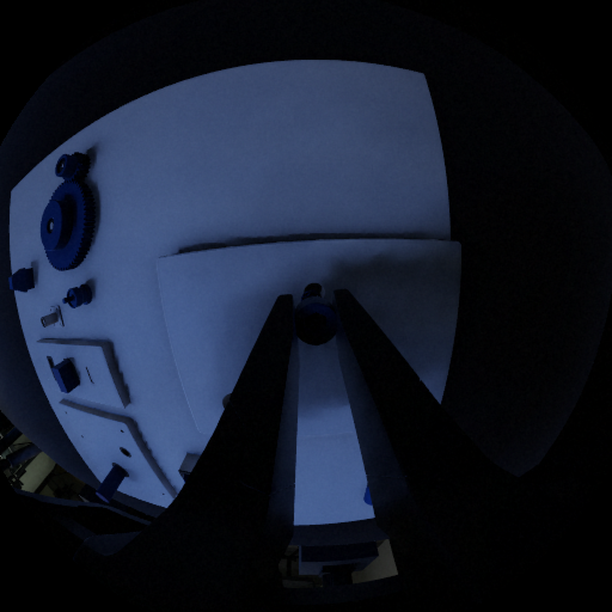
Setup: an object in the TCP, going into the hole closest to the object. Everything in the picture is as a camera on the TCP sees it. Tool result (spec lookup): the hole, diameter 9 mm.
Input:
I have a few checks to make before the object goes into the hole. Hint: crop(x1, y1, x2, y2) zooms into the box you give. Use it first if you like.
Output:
crop(250, 250, 370, 370)
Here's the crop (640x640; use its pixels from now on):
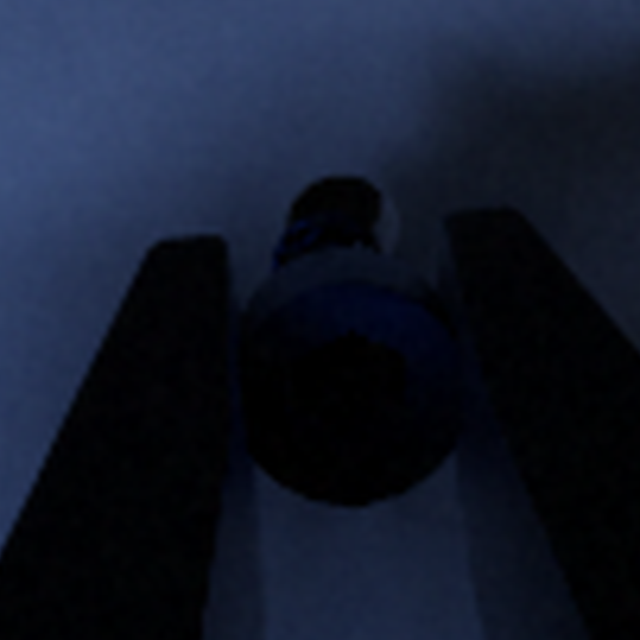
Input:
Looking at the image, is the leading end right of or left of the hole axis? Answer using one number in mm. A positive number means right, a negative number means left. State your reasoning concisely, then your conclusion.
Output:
Leading end at [327, 262], hole at [342, 230]
Gap along the axis ≈ 10.7 mm
Pushed straight in, it lands at [321, 233]
Its miss has a component of 20.4 px left
Scale that way ≈ 12.28 px/mm
Offset = 20.4 / 12.28 = 1.7 mm
=> -1.7
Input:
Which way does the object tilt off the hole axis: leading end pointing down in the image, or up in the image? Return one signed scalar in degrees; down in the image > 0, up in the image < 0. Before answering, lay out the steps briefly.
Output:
Leading end at [327, 262]
20 mm back along its center line: [343, 349]
If it were straight, that would be at [341, 338]
The difference has a component of 11.1 px down in the image
At about 16.6 px/mm, that's 11.1 / 16.6 = 0.7 mm
Its rear end leans asin(0.7 / 20) = 2° that way, so its leading end points up in the image
=> -2
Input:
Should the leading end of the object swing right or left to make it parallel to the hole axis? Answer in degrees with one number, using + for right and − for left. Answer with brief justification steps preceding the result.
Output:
Leading end at [327, 262]
20 mm back along its center line: [343, 349]
If it were straight, that would be at [341, 338]
The difference has a component of 2.3 px right
At about 17.28 px/mm, that's 2.3 / 17.28 = 0.1 mm
Its rear end leans asin(0.1 / 20) = 0° that way
=> 0
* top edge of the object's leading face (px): [327, 207]
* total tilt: 2°
